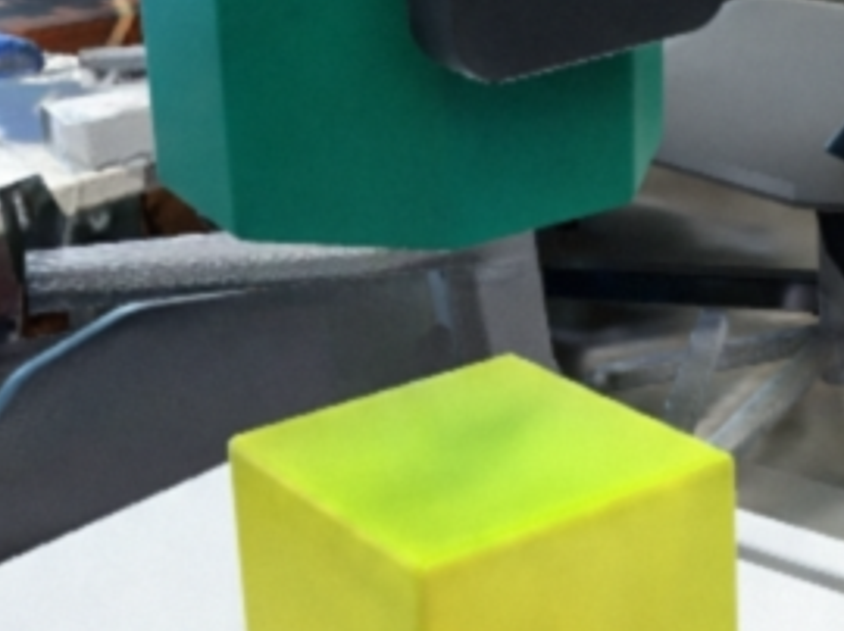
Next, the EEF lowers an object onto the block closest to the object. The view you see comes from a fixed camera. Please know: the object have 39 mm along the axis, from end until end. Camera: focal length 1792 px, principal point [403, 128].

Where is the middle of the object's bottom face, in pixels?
[416, 163]

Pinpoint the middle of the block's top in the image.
[472, 443]

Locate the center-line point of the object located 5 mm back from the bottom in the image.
[413, 102]

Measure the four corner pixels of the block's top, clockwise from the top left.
[220, 434], [513, 348], [742, 452], [418, 570]

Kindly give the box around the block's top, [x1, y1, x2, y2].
[220, 348, 742, 570]

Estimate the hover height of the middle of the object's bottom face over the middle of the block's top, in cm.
2.17 cm

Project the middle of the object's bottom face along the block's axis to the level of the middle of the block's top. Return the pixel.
[433, 418]

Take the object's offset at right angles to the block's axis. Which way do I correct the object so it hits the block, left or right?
right

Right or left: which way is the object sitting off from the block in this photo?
left

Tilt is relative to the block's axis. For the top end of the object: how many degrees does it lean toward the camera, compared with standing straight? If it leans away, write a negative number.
+4°

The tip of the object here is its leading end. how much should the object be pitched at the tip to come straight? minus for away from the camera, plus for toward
+4°

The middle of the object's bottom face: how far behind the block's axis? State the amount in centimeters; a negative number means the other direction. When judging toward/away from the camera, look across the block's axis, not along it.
+0.56

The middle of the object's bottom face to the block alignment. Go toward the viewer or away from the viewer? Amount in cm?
toward, 0.56 cm
